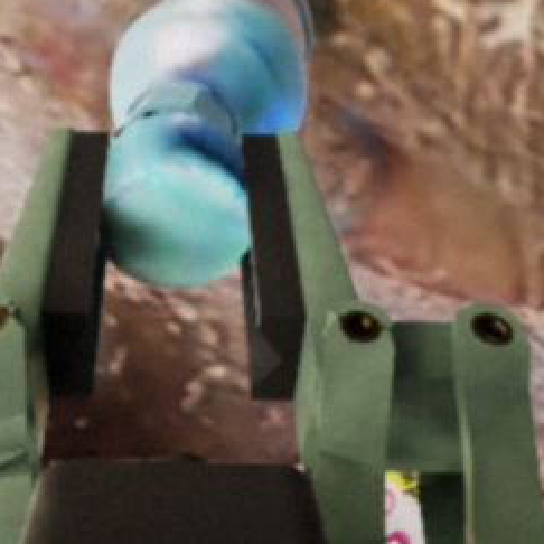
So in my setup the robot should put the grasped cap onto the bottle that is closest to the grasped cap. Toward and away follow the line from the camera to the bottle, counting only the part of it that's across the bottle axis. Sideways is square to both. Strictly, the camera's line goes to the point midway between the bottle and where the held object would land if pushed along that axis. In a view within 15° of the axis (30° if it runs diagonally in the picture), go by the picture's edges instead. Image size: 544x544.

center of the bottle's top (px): (168, 159)
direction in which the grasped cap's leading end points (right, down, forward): [0.01, -0.51, 0.86]
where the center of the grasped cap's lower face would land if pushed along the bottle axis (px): (180, 161)
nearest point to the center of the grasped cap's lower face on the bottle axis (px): (162, 171)
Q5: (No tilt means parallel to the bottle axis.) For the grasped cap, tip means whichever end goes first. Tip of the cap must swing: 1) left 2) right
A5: 2
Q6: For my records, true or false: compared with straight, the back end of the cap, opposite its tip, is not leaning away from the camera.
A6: False
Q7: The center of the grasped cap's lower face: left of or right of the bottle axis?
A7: right
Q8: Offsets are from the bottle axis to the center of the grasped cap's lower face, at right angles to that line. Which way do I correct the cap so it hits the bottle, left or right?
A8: left
